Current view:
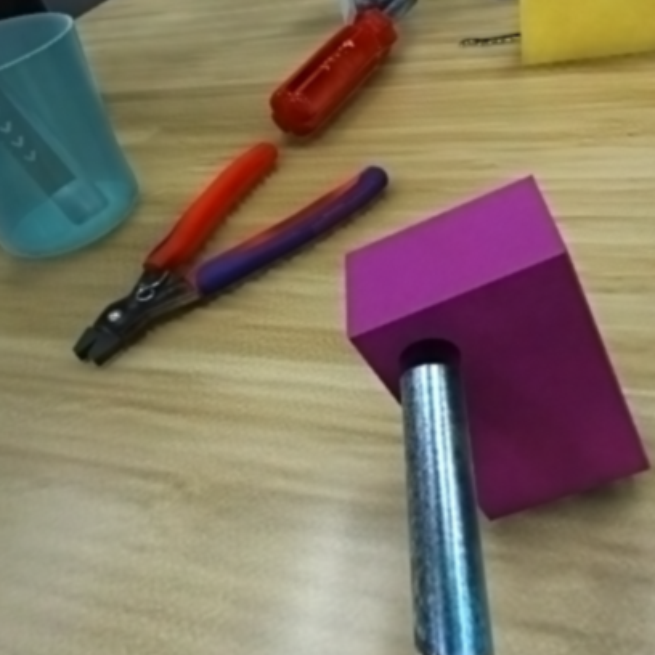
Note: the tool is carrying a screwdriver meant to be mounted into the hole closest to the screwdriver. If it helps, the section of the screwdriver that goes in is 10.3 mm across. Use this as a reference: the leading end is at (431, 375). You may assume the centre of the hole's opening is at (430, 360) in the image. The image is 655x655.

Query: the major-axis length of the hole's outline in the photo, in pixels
64

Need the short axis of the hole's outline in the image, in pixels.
43

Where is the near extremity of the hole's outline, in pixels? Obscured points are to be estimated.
(426, 338)

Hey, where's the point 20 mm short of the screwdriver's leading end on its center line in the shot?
(441, 500)

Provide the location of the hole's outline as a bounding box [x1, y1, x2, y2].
[398, 338, 461, 381]

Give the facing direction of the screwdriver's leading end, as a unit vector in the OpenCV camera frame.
[-0.06, -0.80, 0.59]

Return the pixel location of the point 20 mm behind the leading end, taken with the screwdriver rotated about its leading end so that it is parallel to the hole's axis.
(448, 484)

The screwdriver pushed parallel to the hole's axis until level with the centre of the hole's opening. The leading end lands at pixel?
(427, 352)

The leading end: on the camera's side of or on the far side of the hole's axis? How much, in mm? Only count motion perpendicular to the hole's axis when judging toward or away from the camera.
2.1 mm to the camera's side

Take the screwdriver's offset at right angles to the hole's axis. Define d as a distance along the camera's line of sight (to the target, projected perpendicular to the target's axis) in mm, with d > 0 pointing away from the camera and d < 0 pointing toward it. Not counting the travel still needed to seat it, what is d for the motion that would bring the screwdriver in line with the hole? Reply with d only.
2.1

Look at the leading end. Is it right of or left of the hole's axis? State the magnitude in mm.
0.2 mm left

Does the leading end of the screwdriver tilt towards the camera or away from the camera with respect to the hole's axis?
towards

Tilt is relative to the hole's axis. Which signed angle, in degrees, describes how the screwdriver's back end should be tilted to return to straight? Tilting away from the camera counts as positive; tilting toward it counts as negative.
-15°

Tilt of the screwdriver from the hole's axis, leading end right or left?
right
